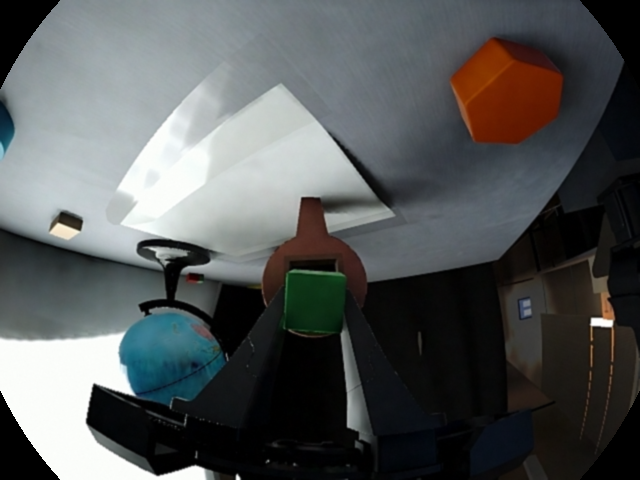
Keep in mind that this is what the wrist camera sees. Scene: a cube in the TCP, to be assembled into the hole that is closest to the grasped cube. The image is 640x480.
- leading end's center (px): x=315, y=294
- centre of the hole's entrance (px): x=314, y=283
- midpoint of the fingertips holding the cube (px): x=317, y=290
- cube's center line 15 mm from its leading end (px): x=315, y=299
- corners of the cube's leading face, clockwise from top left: x=293, y=269, x=341, y=272, x=337, y=319, x=290, y=316
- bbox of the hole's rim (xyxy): [289, 258, 340, 309]
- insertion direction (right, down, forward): [-0.01, 0.30, 0.95]
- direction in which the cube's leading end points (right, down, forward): [0.00, 0.07, 1.00]
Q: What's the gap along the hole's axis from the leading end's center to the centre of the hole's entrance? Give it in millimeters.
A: Hard to tell when looking along the axis: roughly 0 to 12 mm. A side view would settle it.
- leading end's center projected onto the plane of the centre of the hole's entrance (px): x=315, y=295
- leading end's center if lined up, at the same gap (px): x=314, y=281
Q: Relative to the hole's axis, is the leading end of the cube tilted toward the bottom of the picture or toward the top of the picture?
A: up
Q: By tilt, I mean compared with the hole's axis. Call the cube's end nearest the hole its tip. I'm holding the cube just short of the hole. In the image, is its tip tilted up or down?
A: Up
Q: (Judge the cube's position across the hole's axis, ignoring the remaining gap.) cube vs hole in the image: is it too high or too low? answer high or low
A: low
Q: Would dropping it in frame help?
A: No
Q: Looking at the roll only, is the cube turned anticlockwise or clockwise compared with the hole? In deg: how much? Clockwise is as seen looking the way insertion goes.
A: 7° clockwise
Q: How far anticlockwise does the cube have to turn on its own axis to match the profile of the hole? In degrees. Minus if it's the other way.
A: 7
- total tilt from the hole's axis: 14°
